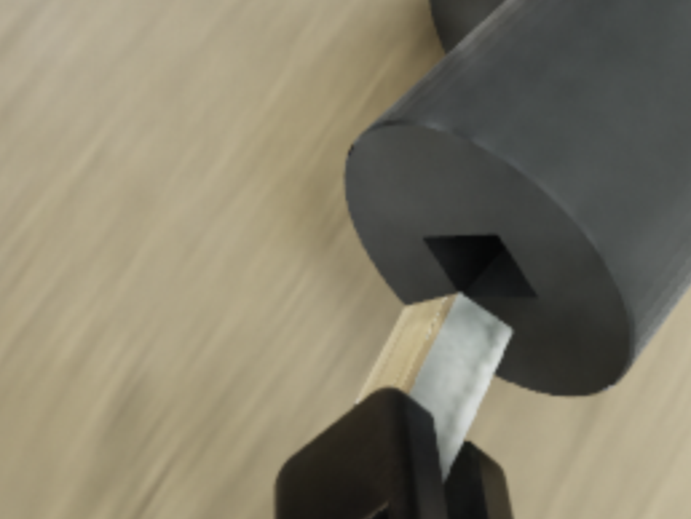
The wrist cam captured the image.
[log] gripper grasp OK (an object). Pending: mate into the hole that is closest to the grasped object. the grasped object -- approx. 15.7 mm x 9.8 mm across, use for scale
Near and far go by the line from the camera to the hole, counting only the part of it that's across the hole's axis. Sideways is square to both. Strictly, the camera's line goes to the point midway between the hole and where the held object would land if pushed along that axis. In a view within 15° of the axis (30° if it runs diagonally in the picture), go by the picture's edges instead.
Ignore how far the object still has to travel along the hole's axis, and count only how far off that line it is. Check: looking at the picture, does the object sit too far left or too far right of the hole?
Too far right
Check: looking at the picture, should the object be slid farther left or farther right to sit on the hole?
Farther left
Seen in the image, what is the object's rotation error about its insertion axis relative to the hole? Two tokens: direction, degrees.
anticlockwise 12
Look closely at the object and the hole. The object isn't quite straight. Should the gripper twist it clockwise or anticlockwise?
clockwise
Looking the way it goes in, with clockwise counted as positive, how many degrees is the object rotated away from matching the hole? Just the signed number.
-12
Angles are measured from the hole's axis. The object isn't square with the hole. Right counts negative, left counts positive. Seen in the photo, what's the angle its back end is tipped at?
-15°
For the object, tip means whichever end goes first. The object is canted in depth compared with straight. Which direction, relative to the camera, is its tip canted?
Toward the camera
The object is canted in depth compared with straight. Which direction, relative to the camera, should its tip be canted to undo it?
Away from the camera
